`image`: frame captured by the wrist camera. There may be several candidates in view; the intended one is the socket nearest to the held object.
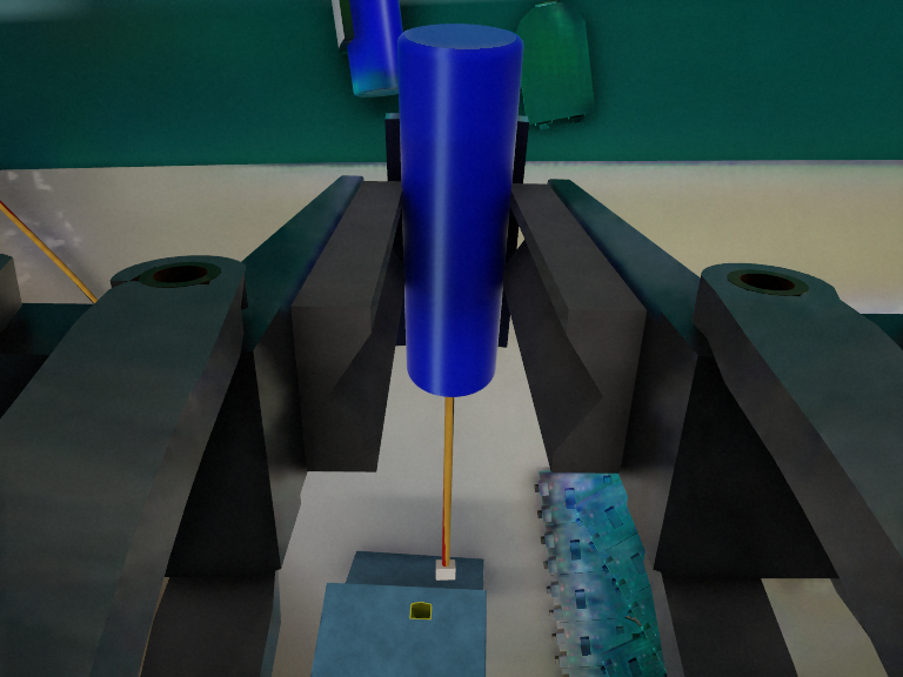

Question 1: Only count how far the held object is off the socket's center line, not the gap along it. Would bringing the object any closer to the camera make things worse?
Yes

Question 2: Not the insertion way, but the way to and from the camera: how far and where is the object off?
1 mm too close to the camera

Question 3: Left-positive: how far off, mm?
-8 mm

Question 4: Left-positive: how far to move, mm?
8 mm

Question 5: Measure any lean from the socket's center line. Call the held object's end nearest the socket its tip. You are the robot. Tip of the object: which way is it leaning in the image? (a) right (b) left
b

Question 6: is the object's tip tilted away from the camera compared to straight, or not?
no
